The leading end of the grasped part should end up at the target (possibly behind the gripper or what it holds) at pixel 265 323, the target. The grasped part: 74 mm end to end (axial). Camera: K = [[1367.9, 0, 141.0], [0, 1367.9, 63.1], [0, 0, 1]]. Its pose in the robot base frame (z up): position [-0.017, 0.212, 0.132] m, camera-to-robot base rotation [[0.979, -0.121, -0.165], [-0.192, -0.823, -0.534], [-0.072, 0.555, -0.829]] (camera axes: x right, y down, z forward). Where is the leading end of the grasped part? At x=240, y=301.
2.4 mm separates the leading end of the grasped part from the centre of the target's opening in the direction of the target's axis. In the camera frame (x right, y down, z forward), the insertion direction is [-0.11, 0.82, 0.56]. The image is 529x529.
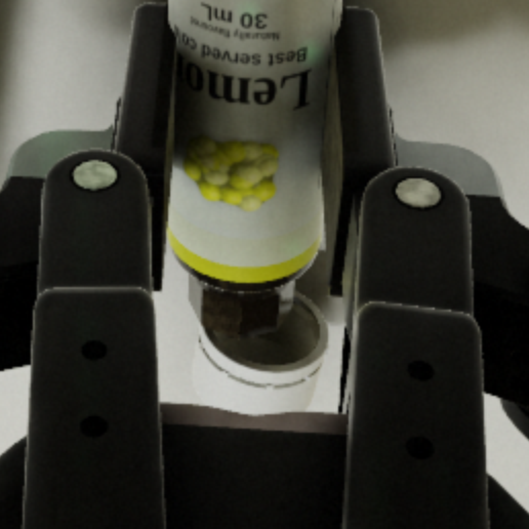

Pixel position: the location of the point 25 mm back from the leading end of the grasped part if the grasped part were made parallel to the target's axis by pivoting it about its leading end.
x=265, y=179
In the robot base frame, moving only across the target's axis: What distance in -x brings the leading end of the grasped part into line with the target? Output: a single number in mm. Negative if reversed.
-4.1
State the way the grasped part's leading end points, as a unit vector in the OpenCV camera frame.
[0.01, 0.83, 0.55]
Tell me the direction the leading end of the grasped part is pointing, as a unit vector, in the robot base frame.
[-0.19, -0.98, 0.00]
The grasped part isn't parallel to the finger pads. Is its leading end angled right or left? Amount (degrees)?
1° right
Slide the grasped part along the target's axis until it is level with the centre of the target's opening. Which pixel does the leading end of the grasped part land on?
x=238, y=312
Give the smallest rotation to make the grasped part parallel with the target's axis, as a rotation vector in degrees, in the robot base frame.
[0, 0, -7]
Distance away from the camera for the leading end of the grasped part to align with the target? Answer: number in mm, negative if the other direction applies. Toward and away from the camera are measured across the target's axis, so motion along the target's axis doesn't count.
-1.2
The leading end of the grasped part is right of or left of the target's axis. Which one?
left
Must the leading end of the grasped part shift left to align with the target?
no
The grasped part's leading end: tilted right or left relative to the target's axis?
right
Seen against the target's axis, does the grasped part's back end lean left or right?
left
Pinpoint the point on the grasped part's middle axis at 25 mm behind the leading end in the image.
x=246, y=178
